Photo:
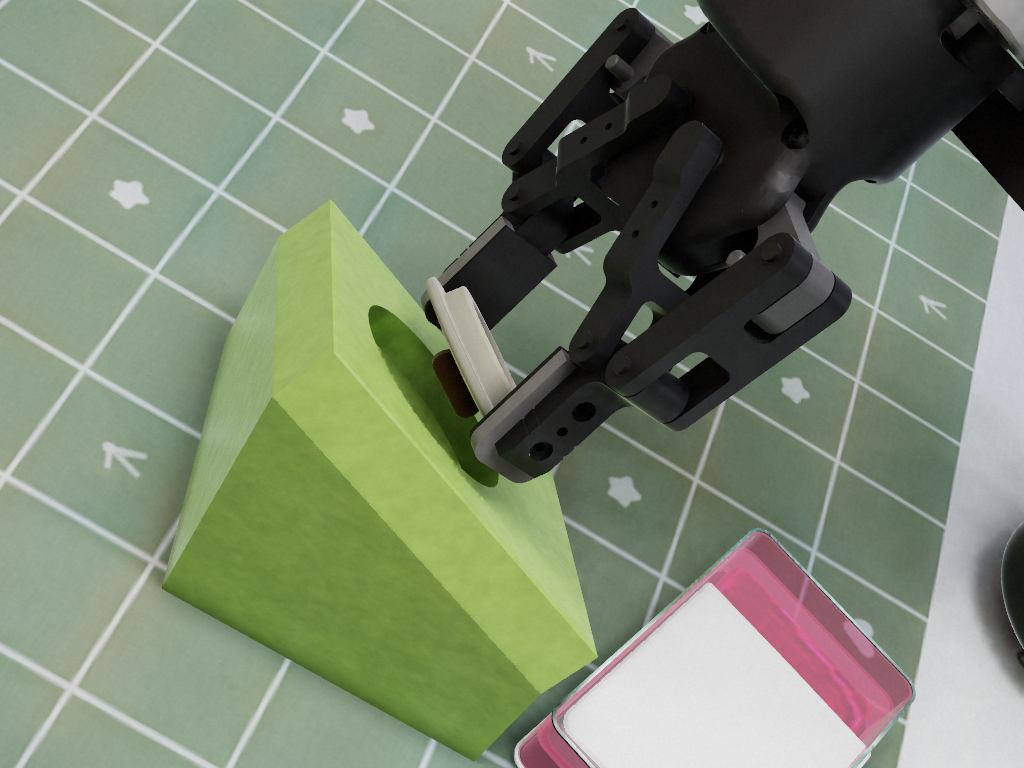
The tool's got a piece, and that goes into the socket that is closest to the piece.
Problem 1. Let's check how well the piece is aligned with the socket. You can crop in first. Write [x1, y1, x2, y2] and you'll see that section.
[370, 290, 670, 590]
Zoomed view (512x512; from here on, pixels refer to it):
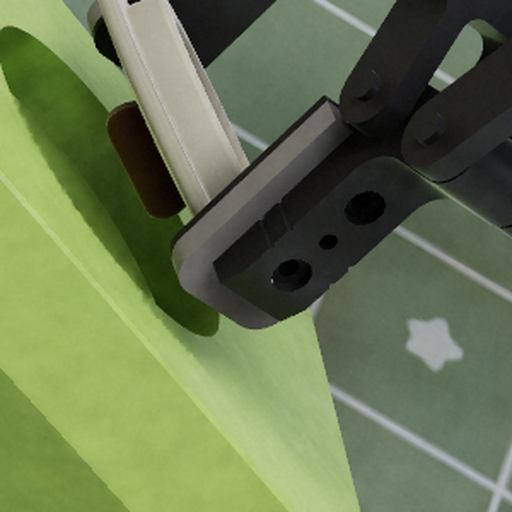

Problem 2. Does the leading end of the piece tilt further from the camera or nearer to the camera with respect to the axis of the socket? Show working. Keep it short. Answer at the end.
If it were straight, the piece would be seen about 77° from end-on
It's seen about 86° from end-on
Its rear end leans 86 - 77 = 9° further from the camera, so its leading end points nearer to the camera
Answer: nearer

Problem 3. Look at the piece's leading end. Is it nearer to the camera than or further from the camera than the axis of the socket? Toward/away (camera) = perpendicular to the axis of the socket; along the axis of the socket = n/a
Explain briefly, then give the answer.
Leading end at (126, 170), socket at (110, 180)
Gap along the axis ≈ 4.3 mm
Pushed straight in, it lands at (105, 184)
Its miss has a component of 6.7 px nearer to the camera
Scale that way ≈ 1.34 px/mm
Offset = 6.7 / 1.34 = 5.0 mm
Answer: nearer

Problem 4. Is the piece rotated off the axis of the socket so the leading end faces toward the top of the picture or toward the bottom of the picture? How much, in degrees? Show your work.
Leading end at (126, 170)
10 mm back along its center line: (180, 144)
If it were straight, that would be at (174, 136)
The difference has a component of 9.4 px toward the bottom of the picture
At about 6.03 px/mm, that's 9.4 / 6.03 = 1.6 mm
Its rear end leans asin(1.6 / 10) = 9° that way, so its leading end points toward the top of the picture
Answer: 9 degrees up

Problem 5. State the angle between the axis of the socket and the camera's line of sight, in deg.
77

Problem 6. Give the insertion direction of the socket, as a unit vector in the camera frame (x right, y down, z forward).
[-0.81, 0.55, 0.18]

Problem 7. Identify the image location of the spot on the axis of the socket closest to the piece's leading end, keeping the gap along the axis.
(131, 166)

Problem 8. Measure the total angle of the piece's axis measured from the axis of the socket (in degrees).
12
